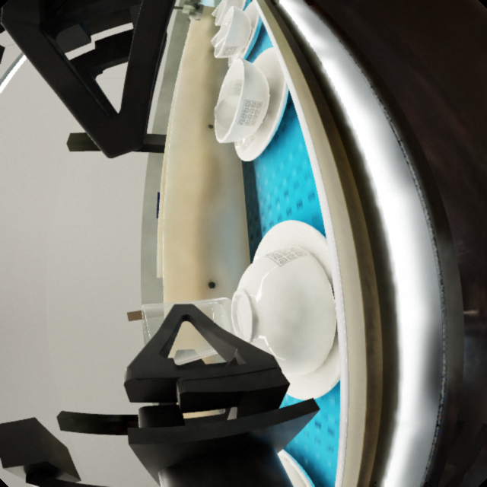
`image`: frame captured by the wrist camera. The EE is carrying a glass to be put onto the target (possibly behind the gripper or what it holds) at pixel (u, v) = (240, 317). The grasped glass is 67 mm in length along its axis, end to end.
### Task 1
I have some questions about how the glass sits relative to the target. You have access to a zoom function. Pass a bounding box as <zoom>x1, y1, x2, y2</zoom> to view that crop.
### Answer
<zoom>100, 220, 270, 390</zoom>
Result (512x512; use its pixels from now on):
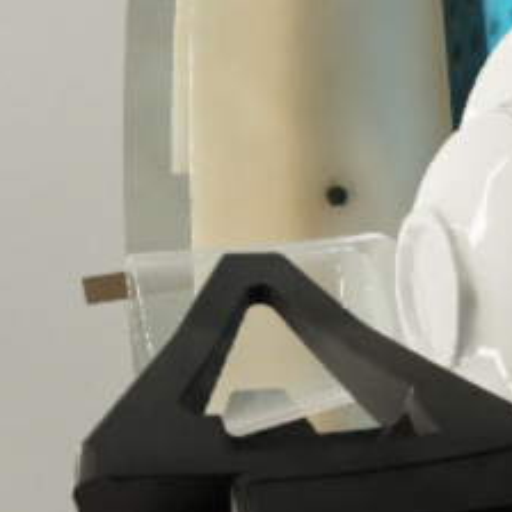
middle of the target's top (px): (422, 292)
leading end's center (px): (396, 306)
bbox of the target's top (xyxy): [394, 209, 456, 376]
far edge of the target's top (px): (395, 296)
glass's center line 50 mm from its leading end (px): (211, 343)
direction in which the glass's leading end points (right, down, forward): [0.86, -0.06, 0.50]
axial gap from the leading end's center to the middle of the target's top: 7 mm
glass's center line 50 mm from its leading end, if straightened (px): (205, 319)
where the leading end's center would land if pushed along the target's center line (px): (421, 303)
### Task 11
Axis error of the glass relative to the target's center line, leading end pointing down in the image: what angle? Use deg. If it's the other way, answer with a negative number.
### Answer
-7
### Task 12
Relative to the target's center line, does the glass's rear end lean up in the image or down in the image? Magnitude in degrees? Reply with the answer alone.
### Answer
down, 7 deg
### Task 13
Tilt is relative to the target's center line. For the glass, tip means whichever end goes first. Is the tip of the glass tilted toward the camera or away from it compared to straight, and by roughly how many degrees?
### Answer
Away from the camera, 7°
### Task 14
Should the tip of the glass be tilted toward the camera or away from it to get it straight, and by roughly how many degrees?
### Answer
Toward the camera, 7°
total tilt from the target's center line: 9 deg
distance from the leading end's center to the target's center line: 3 mm
